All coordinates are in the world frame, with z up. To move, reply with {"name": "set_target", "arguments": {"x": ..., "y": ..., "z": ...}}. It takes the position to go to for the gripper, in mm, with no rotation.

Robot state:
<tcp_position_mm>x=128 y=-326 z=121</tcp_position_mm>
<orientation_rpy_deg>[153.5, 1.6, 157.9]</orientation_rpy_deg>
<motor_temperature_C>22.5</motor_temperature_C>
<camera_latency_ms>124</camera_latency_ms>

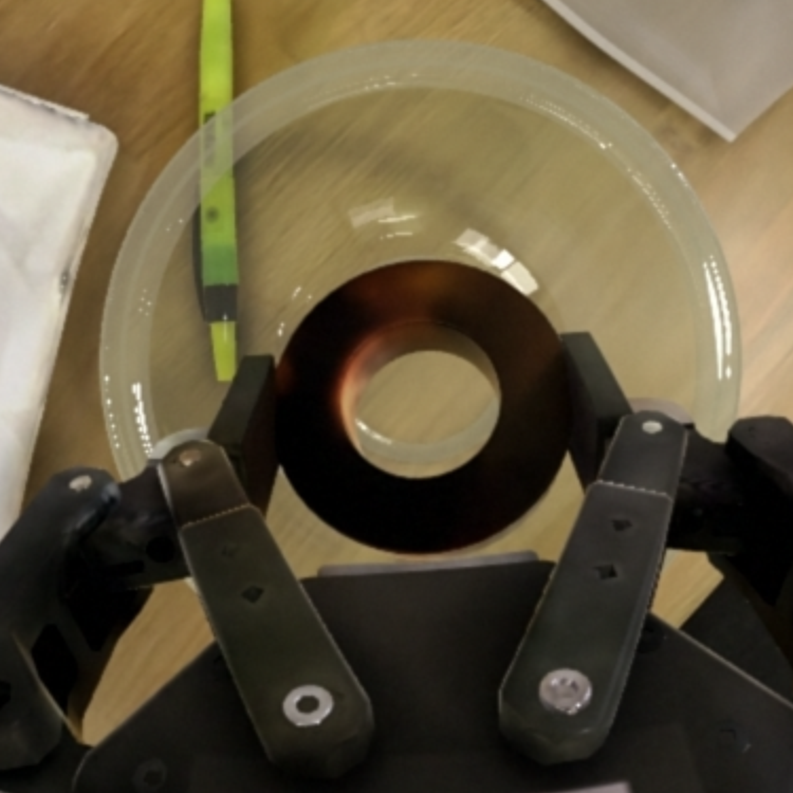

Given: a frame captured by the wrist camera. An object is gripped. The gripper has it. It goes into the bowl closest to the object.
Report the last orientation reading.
[153.5, 1.6, 157.9]
